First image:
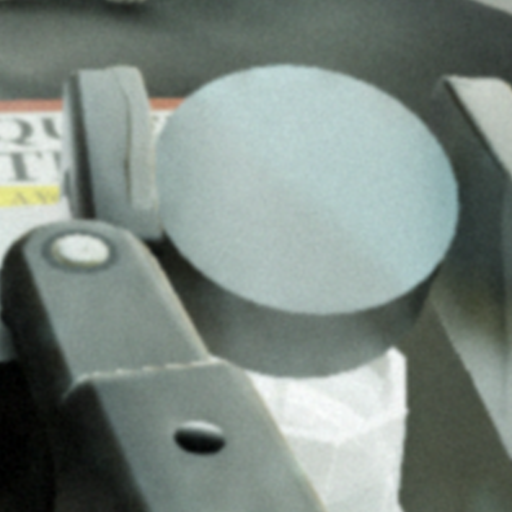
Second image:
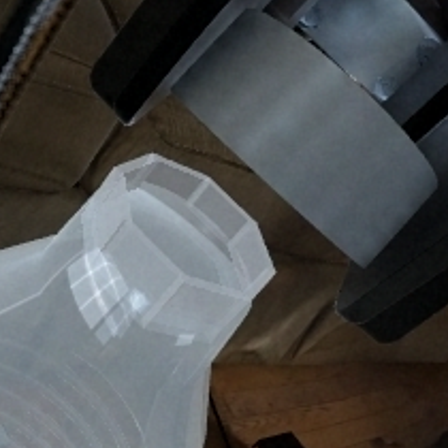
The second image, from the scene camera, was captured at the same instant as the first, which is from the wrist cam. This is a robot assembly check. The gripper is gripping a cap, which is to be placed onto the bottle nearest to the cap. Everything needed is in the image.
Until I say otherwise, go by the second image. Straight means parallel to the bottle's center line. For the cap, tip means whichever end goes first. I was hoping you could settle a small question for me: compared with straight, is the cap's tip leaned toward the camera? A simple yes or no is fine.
Yes
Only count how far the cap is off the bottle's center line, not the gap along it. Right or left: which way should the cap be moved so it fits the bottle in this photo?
left
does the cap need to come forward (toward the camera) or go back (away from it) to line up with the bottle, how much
back, 3 mm
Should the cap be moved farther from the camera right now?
Yes
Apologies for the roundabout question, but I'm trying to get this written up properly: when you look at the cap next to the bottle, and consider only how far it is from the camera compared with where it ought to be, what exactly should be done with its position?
Move it farther from the camera
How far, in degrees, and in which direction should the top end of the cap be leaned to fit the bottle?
2° to the left
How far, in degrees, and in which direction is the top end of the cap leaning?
2° to the right
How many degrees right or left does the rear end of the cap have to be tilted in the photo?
2° left.
